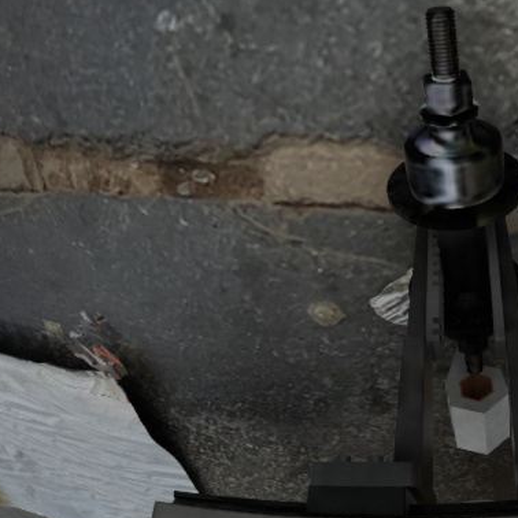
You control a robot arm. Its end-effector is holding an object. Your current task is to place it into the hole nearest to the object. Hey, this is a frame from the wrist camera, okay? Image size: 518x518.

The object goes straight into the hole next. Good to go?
Not yet. Tilt the object's rear end 6° away from the camera, pivoting on its leading end. Shift the object 5 mm towards the camera. Then push it straight in.
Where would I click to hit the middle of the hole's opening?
(476, 387)
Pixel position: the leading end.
(474, 369)
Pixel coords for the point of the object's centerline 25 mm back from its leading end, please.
(471, 335)
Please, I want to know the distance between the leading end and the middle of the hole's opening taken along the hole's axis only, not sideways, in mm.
7
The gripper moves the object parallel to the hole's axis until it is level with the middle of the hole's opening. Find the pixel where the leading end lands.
(475, 378)
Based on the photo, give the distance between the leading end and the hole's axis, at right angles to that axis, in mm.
5
